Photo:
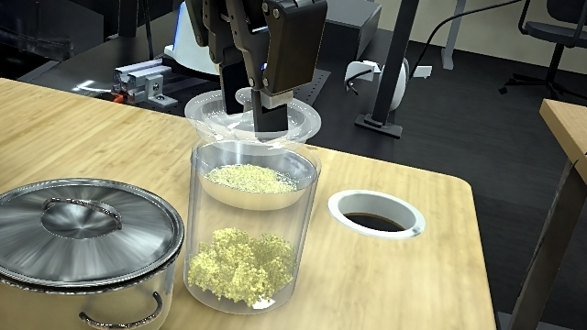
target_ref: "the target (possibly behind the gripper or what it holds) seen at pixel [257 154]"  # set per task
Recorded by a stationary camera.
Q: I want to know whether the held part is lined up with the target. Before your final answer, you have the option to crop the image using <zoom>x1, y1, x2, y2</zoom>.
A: <zoom>120, 60, 370, 310</zoom>
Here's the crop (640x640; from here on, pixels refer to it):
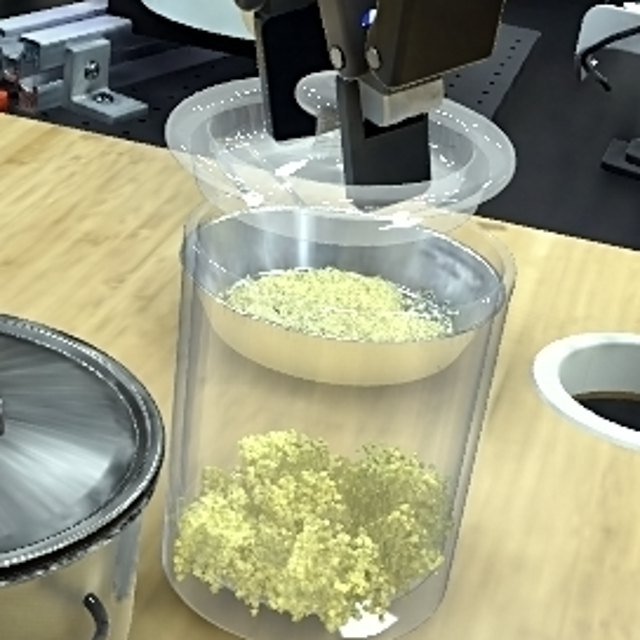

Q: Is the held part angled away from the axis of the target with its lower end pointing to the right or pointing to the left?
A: right

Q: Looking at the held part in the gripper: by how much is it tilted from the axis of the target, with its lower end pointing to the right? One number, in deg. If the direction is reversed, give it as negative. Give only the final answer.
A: 2

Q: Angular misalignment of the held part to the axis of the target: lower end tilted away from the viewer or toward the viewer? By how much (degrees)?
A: 3 deg away

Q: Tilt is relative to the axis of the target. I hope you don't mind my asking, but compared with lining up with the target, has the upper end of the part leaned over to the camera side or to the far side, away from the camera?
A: Camera side

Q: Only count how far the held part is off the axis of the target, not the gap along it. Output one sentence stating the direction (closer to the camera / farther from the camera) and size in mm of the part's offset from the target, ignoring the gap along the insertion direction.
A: The part is 14.1 mm farther from the camera.

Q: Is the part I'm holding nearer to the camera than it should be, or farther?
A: It's farther than it should be.
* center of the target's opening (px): [352, 242]
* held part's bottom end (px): [338, 187]
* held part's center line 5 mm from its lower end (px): [339, 170]
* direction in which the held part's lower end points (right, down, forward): [-0.11, 0.89, 0.43]
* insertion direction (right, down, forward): [-0.16, 0.91, 0.39]
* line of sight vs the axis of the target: 68 deg
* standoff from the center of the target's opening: 9.0 mm
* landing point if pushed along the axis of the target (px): [333, 219]
